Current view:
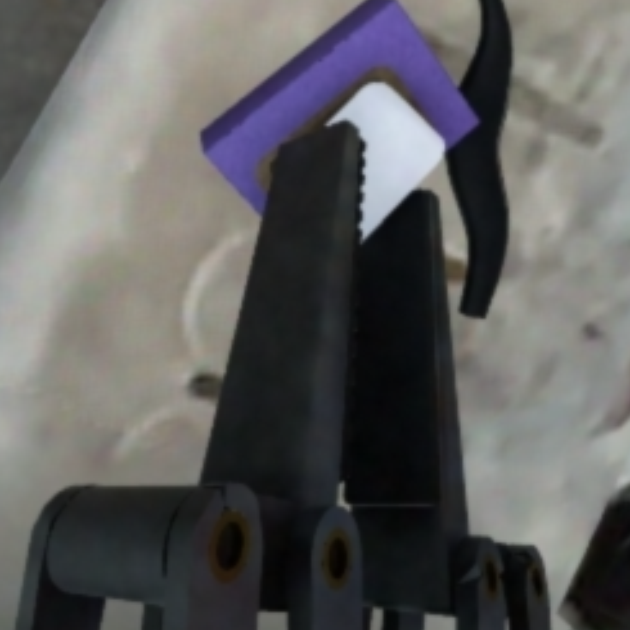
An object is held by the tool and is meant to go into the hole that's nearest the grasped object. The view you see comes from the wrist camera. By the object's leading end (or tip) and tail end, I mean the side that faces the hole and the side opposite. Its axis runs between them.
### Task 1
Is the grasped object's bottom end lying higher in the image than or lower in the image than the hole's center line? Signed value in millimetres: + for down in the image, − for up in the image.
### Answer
-3
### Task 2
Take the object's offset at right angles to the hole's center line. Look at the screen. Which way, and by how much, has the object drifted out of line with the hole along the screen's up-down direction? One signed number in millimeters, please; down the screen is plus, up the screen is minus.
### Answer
-3 mm
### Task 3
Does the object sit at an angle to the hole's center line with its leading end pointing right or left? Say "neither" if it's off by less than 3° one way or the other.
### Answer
left
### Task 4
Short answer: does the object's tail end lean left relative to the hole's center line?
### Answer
no
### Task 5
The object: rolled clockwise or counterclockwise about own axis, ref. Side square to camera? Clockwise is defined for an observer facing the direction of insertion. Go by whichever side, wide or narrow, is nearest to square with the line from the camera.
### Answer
counterclockwise
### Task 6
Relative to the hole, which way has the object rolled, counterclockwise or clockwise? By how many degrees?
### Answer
9° counterclockwise
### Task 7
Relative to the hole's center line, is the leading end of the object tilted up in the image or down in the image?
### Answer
up
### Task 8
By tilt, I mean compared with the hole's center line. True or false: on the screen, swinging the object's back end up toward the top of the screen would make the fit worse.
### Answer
False
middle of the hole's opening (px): (349, 154)
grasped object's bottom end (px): (347, 152)
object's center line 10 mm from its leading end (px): (363, 173)
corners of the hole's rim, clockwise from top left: (261, 168), (379, 71), (430, 141), (320, 235)
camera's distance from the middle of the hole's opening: 15.8 cm
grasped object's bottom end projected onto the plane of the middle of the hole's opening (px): (340, 145)
